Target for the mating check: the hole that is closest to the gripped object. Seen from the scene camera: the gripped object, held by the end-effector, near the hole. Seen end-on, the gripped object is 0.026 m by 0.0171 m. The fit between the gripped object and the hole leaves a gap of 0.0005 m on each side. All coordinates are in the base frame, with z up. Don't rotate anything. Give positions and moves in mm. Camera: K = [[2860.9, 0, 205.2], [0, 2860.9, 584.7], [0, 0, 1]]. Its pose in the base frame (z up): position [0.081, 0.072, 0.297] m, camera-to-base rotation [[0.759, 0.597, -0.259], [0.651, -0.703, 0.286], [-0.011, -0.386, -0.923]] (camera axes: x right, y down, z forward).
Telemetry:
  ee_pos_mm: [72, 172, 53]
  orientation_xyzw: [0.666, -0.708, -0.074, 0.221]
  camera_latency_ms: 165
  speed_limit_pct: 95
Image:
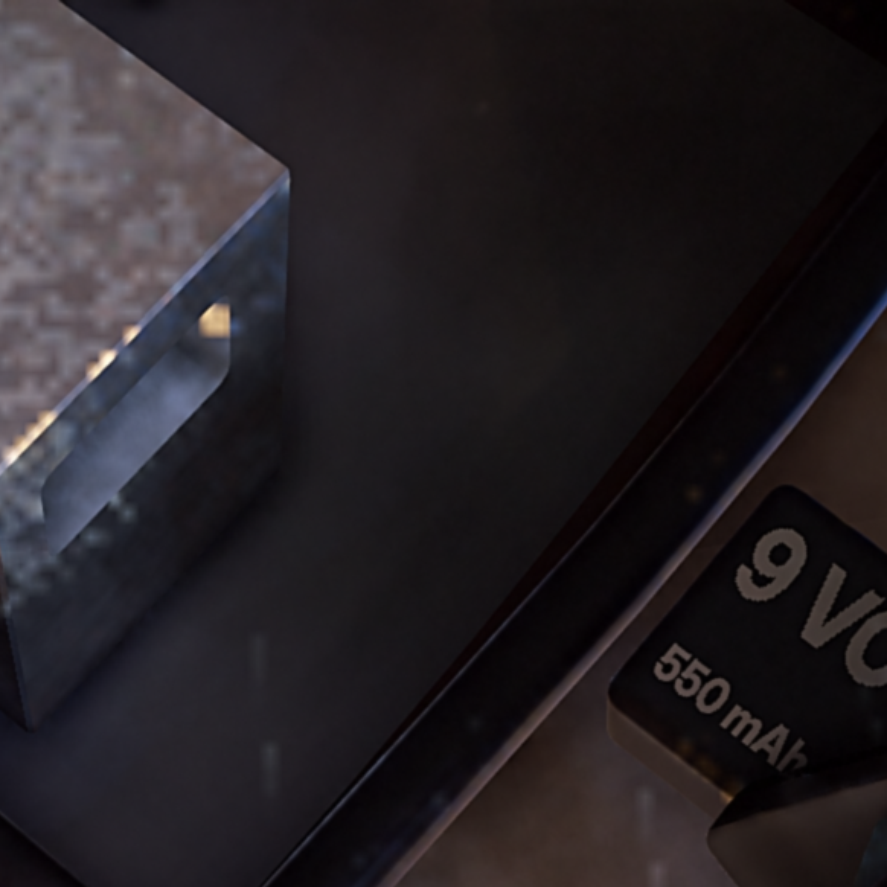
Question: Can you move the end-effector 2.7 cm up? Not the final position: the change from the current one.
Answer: [0, 0, 27]

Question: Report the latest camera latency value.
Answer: 165 ms
